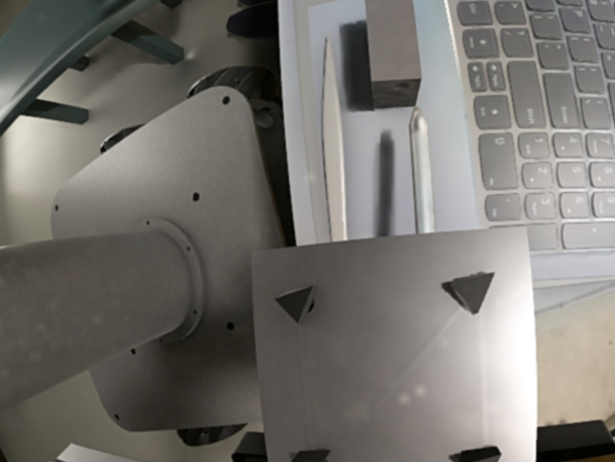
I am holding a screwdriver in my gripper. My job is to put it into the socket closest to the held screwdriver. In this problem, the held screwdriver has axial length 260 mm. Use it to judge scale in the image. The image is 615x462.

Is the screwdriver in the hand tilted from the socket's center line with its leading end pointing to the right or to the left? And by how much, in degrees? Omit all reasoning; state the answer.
1 degree right
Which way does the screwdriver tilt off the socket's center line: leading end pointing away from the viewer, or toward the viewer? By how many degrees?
11 degrees away
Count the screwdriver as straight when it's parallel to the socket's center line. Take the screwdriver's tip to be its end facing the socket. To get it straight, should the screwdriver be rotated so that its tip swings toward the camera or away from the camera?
Toward the camera
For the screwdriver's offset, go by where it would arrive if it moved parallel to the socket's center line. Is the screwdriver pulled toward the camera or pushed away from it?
pulled
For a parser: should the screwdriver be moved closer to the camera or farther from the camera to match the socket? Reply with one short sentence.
It should be moved farther from the camera.
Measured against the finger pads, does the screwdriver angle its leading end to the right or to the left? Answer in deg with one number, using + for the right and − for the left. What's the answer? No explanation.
1
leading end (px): [416, 106]
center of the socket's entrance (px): [401, 86]
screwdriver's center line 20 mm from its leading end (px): [420, 150]
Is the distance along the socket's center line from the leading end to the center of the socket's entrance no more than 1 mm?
no
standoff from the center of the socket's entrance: 11.8 mm
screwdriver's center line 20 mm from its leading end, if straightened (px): [420, 152]
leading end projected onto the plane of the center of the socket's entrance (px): [414, 81]
